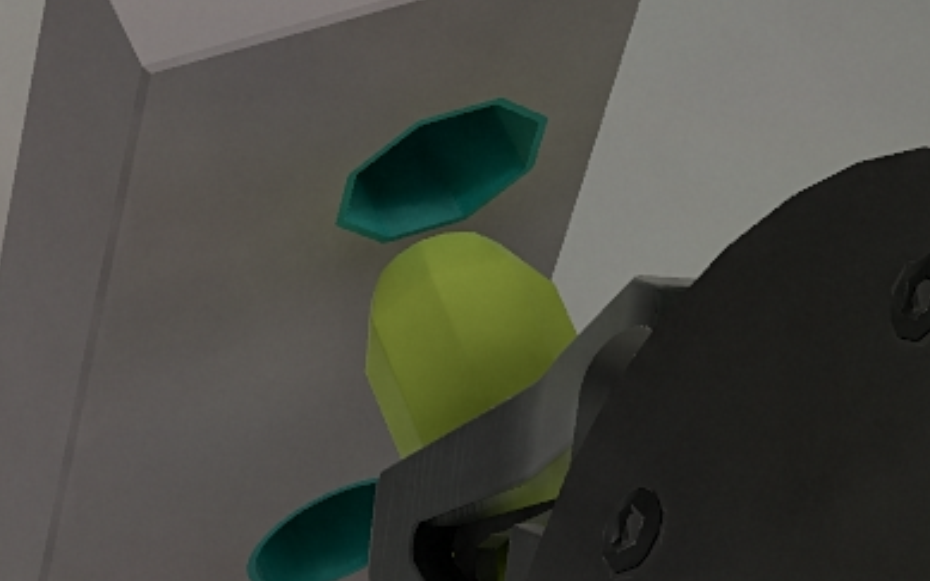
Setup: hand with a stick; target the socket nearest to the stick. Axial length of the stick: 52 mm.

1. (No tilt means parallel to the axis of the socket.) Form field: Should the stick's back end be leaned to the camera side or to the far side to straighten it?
The back end should be leaned 10.9° to the far side.

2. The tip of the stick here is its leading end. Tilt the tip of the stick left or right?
Left

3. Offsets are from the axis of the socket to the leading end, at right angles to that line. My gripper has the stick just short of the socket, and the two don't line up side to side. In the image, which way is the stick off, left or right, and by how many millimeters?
Left, 4.9 mm

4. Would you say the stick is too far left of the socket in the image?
Yes

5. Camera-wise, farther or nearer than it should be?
Farther

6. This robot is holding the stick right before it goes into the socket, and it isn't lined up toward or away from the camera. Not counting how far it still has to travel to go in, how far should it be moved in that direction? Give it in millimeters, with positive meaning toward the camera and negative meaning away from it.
+9.7 mm
